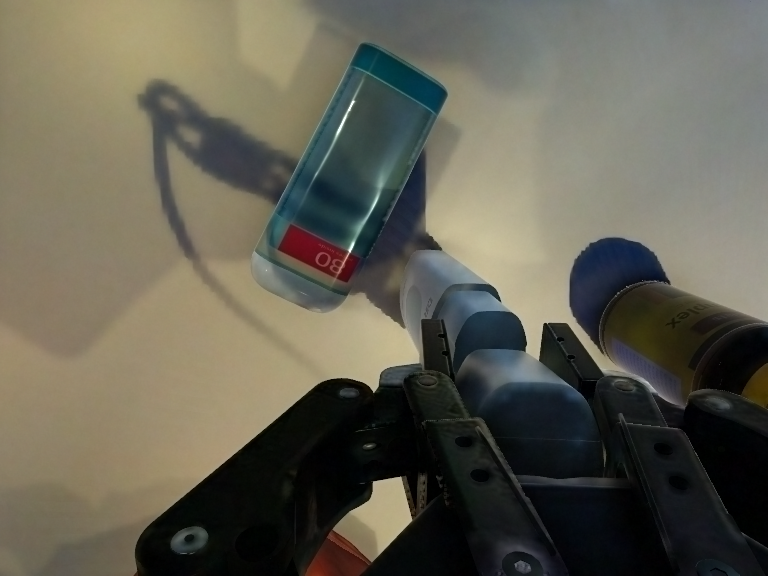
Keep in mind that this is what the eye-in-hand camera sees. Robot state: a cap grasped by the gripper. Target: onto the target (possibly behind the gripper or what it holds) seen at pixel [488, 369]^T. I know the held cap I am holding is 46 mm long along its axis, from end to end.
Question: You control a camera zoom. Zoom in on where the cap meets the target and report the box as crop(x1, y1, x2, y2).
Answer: crop(290, 170, 650, 530)
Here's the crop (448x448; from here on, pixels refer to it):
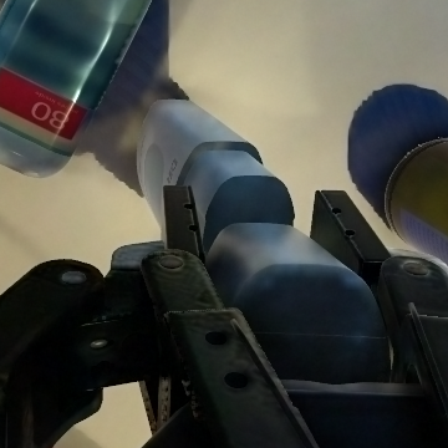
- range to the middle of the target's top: 18.2 cm
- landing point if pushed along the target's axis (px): (232, 280)
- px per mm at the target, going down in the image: 3.6
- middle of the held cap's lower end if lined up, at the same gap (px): (274, 282)
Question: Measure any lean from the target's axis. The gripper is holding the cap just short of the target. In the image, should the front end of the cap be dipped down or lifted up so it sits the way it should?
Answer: up
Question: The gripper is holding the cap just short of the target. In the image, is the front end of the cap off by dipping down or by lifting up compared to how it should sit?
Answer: down
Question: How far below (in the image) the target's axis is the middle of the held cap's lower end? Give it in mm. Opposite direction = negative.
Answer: 8.8
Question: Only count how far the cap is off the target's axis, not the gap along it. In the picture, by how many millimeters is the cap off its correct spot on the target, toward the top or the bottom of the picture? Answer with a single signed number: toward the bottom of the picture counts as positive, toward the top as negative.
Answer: +8.8 mm
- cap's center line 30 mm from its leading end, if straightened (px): (307, 393)
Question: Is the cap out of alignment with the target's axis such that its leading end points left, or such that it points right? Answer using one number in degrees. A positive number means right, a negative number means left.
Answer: 8
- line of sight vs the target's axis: 29 degrees
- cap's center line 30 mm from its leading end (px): (285, 365)
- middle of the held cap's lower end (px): (256, 317)
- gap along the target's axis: 20.4 mm
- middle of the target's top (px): (247, 248)
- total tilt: 14 degrees
